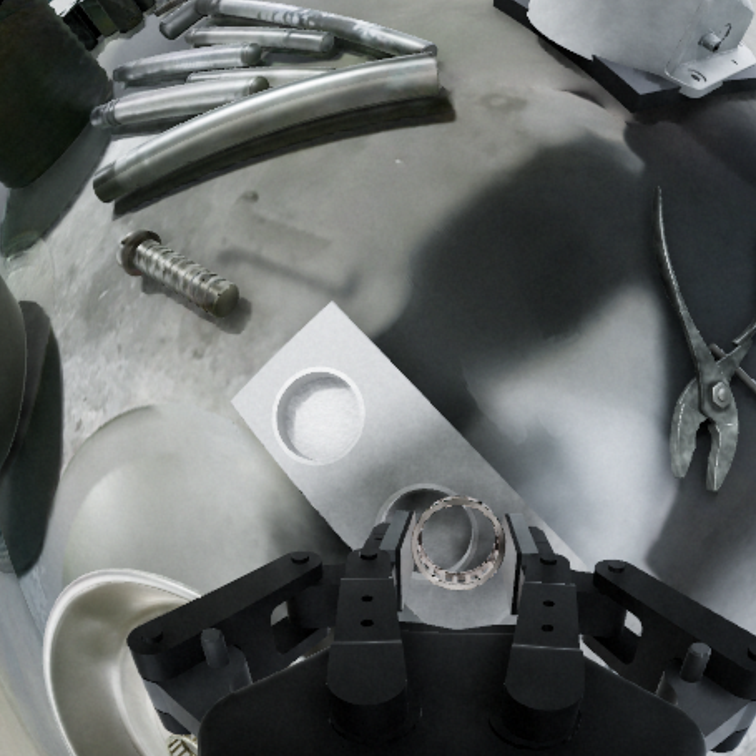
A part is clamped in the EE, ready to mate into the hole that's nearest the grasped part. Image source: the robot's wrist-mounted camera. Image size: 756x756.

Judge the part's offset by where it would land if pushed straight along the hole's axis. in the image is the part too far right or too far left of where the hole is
too far right

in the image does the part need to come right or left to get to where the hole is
left
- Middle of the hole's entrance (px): (425, 535)
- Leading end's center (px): (458, 537)
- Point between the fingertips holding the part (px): (458, 543)
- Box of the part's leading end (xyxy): [416, 495, 500, 577]
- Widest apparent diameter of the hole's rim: 94 px
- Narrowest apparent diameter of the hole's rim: 91 px

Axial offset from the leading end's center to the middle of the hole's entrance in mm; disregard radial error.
Hard to tell from nearly end-on: roughly 0 to 8 mm. A look from the side would settle it.
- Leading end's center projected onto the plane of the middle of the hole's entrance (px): (458, 535)
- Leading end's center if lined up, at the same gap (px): (424, 536)
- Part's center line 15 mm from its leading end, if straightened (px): (458, 544)
